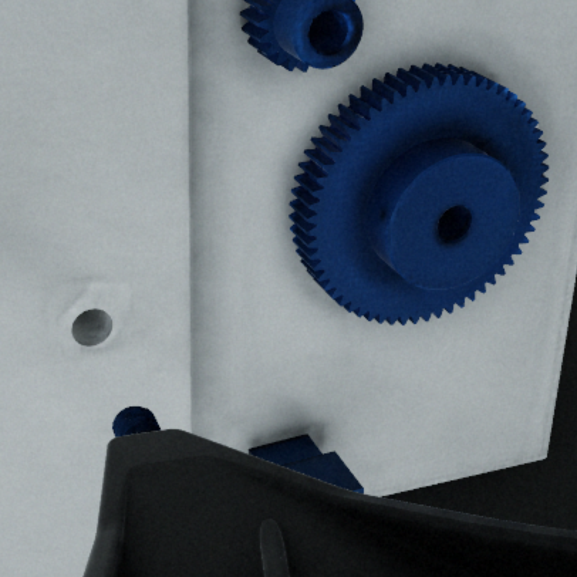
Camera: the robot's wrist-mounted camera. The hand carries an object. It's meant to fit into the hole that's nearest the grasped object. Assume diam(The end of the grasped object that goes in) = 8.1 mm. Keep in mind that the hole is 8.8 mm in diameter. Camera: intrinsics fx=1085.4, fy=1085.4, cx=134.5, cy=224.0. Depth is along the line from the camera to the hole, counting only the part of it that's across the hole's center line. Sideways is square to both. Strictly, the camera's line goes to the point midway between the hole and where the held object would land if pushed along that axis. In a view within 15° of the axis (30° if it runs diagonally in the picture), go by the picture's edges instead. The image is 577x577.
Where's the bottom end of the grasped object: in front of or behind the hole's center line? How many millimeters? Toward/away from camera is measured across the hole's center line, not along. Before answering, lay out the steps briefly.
Leading end at x=134, y=424, hole at x=92, y=327
Gap along the axis ≈ 38.7 mm
Pushed straight in, it lands at x=82, y=323
Its miss has a component of 8.3 px toward the viewer
Scale that way ≈ 3.94 px/mm
Offset = 8.3 / 3.94 = 2.1 mm
Answer: In front, 2.1 mm
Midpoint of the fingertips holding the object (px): x=155, y=469
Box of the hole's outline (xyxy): [72, 309, 112, 346]
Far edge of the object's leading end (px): x=143, y=442
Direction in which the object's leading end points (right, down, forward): [-0.20, -0.29, 0.94]
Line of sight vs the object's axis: 30°
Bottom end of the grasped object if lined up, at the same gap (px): x=145, y=429
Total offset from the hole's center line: 2.5 mm
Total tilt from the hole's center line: 9°
